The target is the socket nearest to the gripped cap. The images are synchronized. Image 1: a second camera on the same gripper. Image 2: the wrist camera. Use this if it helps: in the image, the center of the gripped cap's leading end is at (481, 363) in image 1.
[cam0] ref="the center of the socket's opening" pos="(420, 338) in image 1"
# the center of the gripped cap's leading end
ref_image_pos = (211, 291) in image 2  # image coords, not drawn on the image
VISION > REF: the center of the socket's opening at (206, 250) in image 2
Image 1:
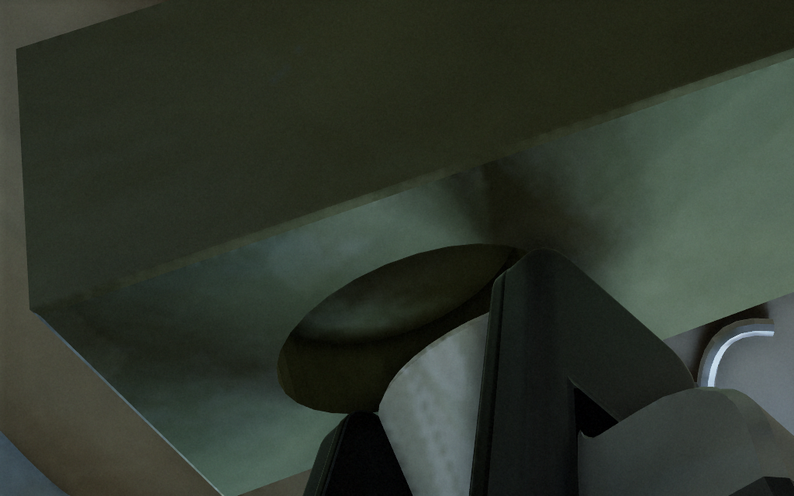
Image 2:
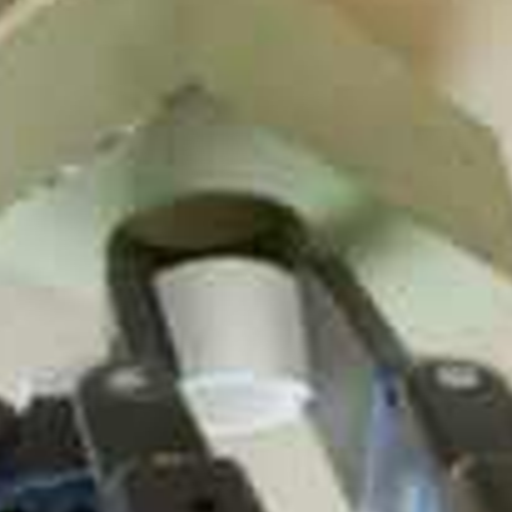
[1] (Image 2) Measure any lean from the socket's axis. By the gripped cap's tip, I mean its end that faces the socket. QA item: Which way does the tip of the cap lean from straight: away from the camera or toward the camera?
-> The tip leans 6° toward the camera.
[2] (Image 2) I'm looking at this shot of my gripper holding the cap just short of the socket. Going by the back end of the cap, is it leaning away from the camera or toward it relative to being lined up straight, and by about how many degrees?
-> Away from the camera, 6°
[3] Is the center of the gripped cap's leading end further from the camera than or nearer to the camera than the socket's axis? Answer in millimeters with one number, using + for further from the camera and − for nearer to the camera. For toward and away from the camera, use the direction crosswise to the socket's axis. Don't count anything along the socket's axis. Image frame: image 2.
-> 7.3
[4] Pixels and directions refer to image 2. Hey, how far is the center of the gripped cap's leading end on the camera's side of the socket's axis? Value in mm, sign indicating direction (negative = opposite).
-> -7.3
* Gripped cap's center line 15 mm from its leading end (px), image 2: (222, 382)
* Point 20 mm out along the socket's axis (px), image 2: (218, 369)
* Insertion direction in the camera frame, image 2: [0.01, -0.83, 0.56]
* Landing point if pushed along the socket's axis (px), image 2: (209, 273)
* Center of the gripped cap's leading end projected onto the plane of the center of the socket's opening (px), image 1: (471, 339)
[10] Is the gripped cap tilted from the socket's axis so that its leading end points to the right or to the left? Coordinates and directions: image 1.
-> Left
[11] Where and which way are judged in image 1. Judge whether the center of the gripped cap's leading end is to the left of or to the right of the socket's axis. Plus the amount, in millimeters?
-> Right, 5.3 mm
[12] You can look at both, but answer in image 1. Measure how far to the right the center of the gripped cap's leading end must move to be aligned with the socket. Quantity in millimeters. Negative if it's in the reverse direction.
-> -5.3
